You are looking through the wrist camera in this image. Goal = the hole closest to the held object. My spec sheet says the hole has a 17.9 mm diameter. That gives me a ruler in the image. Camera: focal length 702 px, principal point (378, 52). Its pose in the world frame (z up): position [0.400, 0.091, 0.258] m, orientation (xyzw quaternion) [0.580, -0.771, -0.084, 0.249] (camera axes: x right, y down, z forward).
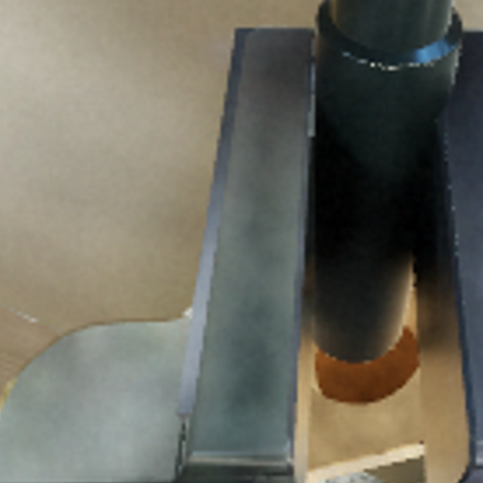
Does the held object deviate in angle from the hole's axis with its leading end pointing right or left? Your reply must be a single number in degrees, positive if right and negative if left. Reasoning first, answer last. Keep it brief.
Leading end at (354, 316)
30 mm back along its center line: (375, 143)
If it were straight, that would be at (334, 243)
The difference has a component of 37.9 px right
At about 11.25 px/mm, that's 37.9 / 11.25 = 3.4 mm
Its tail end leans asin(3.4 / 30) = 7° that way, so its leading end points left
So: -7
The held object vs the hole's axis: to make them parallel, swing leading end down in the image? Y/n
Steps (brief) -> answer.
Leading end at (354, 316)
30 mm back along its center line: (375, 143)
If it were straight, that would be at (334, 243)
The difference has a component of 107.9 px up in the image
At about 10.76 px/mm, that's 107.9 / 10.76 = 10.0 mm
Its tail end leans asin(10.0 / 30) = 19° that way, so its leading end points down in the image
So: No
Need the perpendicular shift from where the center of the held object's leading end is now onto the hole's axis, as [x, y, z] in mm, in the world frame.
[0.0, -0.1, 0.0]
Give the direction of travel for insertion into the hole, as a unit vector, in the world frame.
[-0.86, 0.00, -0.51]
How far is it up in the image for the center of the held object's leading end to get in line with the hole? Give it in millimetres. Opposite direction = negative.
0.0
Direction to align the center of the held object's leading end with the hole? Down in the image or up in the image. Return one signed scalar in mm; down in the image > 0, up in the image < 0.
0.0
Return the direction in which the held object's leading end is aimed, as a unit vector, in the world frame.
[-0.95, 0.22, -0.24]
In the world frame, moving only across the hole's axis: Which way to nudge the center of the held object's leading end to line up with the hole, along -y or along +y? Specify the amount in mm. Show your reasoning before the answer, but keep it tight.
Move right ≈ 0.1 mm, along [-0.18, -0.94, 0.30]
Move down in the image ≈ 0.0 mm, along [-0.48, 0.35, 0.81]
y: 0.1 × -0.94 + 0.0 × 0.35 = -0.1 mm
So: 0.1 mm -y
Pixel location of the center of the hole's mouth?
(358, 326)
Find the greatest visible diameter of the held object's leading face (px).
100
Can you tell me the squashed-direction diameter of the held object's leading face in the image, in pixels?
91
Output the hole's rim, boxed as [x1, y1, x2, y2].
[288, 256, 427, 404]
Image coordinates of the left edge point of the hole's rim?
(288, 327)
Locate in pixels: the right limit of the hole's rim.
(428, 326)
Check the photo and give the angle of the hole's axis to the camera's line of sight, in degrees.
11
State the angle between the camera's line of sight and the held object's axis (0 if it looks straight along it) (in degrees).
31
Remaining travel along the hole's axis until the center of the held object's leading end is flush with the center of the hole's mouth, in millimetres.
Can't tell exactly when looking along the axis: probably 4 to 15 mm. A look from the side would help.
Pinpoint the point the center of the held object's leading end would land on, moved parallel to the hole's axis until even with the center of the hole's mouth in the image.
(357, 326)
